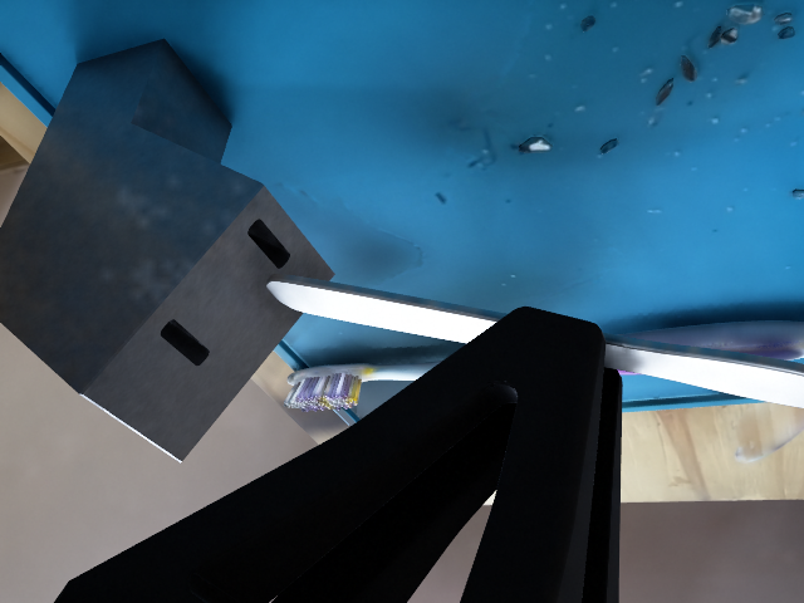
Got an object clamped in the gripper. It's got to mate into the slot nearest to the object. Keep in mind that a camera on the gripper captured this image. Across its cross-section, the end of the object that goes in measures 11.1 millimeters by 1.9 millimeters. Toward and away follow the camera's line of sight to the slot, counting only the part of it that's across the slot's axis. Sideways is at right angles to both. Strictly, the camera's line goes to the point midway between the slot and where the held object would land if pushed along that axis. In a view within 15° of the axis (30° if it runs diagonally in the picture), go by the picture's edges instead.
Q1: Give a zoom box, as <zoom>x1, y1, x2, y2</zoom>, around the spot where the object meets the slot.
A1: <zoom>120, 180, 410, 470</zoom>
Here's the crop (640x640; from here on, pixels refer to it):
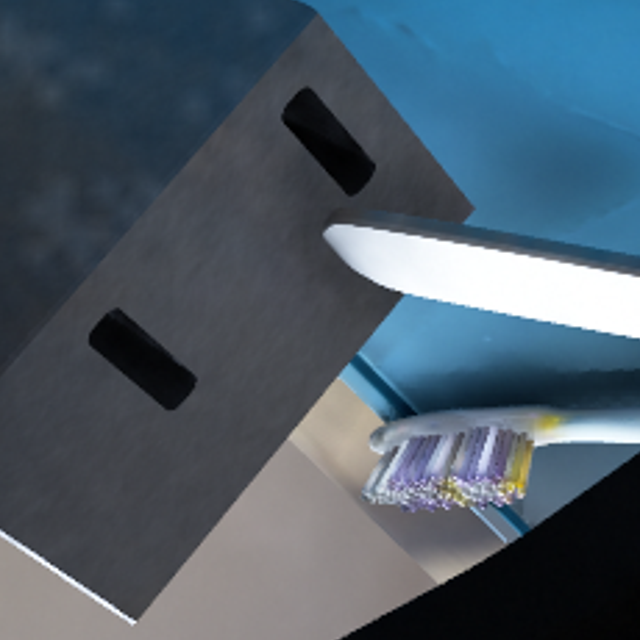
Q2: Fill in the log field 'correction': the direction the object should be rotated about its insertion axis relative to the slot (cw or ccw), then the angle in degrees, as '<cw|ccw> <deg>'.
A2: ccw 3.5
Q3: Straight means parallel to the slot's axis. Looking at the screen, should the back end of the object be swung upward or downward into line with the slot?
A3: downward
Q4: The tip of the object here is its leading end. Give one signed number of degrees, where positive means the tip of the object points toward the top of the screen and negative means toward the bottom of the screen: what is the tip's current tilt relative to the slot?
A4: -13.9
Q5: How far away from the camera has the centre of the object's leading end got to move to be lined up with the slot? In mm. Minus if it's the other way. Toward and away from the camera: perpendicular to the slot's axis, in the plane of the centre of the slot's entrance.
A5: -3.1
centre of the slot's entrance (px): [329, 143]
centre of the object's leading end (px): [334, 242]
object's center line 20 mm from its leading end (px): [504, 273]
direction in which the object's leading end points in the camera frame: [-0.79, -0.14, 0.59]
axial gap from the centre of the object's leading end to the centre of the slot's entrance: 3.5 mm
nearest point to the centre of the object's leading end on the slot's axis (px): [354, 155]
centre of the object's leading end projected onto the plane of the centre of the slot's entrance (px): [311, 228]
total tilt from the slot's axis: 13.9°
